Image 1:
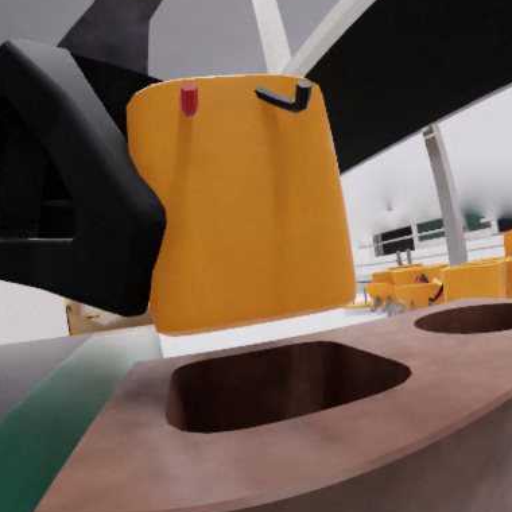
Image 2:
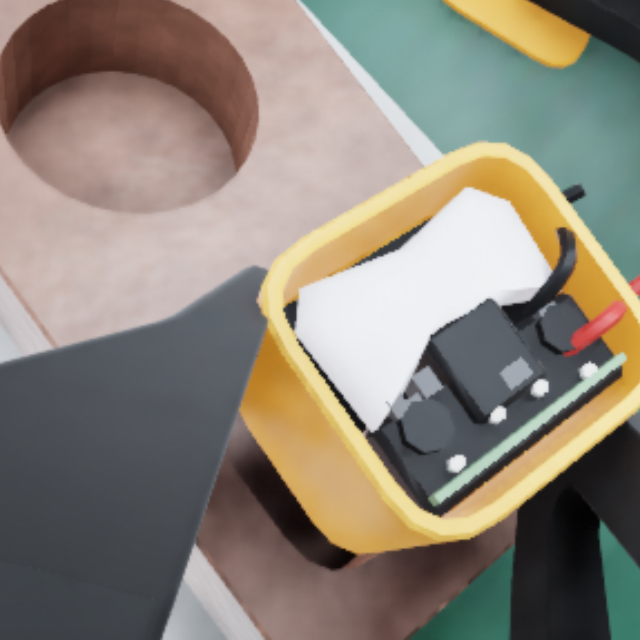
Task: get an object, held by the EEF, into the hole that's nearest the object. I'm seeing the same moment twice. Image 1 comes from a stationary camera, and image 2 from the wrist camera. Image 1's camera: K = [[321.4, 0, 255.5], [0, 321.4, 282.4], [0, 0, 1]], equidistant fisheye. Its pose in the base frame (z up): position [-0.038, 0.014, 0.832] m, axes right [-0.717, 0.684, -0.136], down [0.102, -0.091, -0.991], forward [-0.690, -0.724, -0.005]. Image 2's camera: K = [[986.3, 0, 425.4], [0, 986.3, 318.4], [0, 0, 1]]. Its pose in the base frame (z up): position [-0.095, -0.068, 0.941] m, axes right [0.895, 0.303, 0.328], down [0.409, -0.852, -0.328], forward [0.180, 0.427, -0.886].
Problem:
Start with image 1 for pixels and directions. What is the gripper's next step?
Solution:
Swing the object's rear end 2° nearer to the camera, pivoting on its leading end. Move the object 2.7 mm to the right. Then slide it straight in.

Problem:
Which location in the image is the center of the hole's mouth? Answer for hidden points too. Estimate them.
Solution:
(274, 372)

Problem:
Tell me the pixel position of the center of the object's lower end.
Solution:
(250, 317)

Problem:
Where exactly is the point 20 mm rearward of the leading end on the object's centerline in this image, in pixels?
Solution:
(231, 202)

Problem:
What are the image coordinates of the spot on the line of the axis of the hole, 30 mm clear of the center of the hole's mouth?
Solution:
(249, 194)

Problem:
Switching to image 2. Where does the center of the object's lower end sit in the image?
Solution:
(380, 403)

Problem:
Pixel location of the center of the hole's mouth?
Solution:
(358, 400)

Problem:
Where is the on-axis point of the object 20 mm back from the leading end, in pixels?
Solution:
(430, 363)

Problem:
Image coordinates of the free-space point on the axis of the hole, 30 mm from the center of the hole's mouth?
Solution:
(433, 329)

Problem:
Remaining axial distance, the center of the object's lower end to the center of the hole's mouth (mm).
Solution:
9.6 mm

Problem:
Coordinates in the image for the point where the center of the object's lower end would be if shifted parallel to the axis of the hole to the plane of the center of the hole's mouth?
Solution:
(360, 421)

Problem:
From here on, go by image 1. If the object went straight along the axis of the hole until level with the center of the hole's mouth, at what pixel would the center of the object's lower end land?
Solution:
(257, 372)
